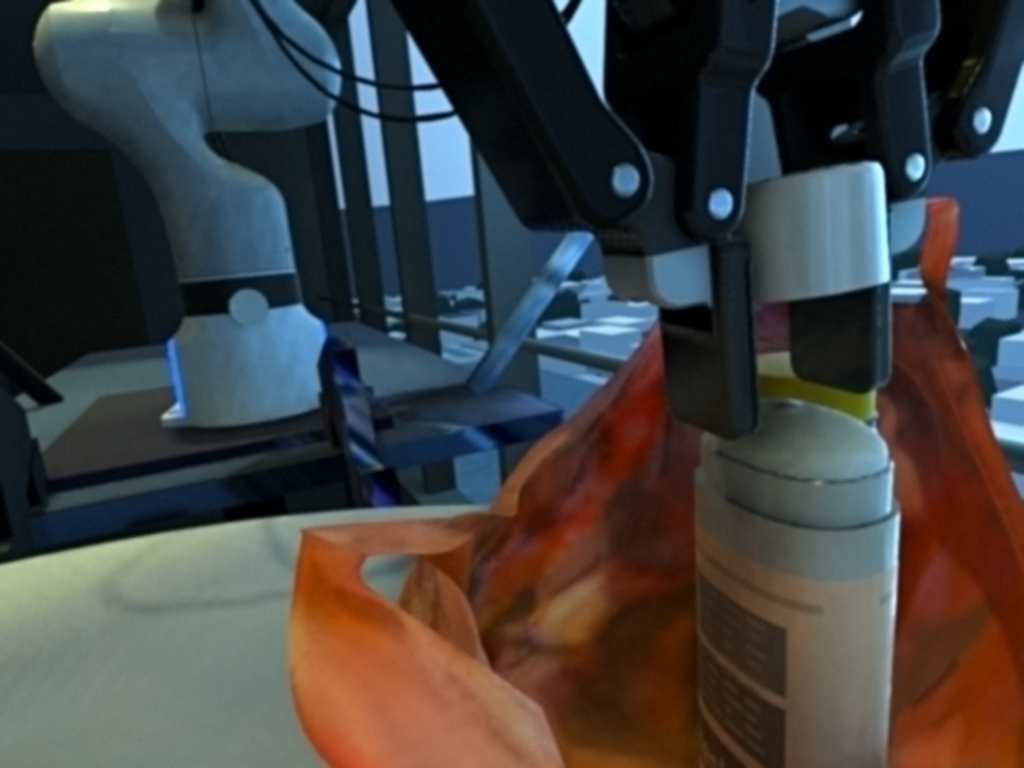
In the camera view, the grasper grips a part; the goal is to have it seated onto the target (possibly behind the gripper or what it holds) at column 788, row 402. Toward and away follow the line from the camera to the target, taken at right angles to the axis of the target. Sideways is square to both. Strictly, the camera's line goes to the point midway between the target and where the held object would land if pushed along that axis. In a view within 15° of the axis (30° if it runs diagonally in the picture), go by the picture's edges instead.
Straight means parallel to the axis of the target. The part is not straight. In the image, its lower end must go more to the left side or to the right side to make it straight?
left
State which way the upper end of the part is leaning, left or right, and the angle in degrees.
Left, 5 degrees
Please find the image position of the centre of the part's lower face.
(770, 291)
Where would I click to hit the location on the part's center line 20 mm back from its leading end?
(761, 191)
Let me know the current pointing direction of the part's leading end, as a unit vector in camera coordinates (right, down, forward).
[0.17, 0.97, 0.18]
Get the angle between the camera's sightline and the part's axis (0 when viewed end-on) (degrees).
84°
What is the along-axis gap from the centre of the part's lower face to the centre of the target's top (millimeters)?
24 mm
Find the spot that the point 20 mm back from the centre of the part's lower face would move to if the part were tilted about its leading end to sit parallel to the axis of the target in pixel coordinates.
(771, 189)
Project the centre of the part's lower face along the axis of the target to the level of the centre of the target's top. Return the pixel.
(769, 403)
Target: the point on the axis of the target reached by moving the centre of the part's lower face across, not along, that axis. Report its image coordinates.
(790, 289)
